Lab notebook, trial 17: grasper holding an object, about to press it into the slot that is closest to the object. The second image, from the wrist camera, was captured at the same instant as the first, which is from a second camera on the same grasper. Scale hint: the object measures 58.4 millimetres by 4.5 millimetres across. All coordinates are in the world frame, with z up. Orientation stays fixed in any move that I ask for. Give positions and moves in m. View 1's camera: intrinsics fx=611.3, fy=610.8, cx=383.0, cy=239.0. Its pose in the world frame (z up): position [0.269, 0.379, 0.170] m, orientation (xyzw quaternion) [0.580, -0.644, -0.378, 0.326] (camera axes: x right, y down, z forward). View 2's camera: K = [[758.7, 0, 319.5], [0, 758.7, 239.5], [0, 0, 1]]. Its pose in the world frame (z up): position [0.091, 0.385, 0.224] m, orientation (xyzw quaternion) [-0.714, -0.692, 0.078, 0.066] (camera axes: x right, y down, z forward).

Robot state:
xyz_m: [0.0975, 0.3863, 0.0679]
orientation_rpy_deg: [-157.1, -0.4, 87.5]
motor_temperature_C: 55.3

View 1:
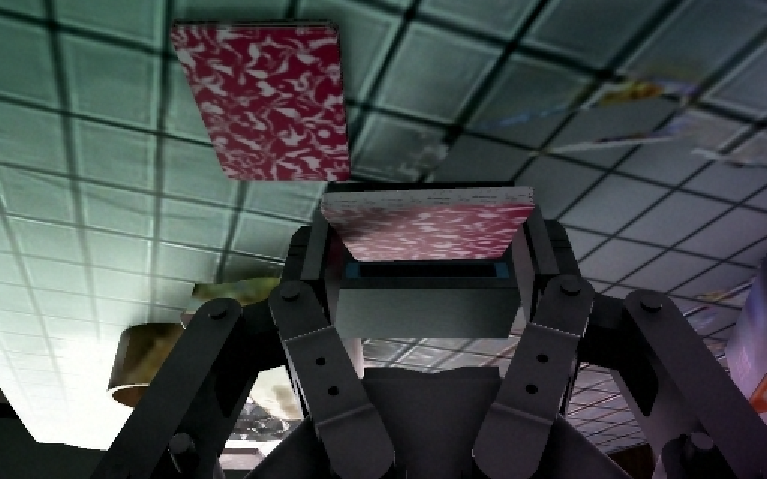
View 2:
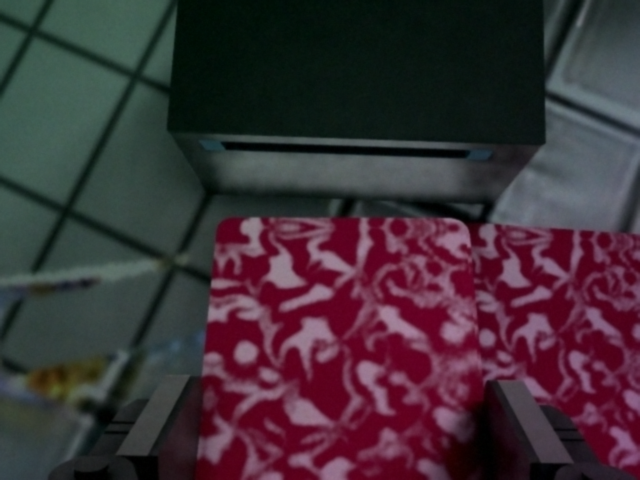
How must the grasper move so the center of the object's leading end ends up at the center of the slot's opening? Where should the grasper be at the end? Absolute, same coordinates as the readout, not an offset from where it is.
[0.0791, 0.3874, 0.0658]
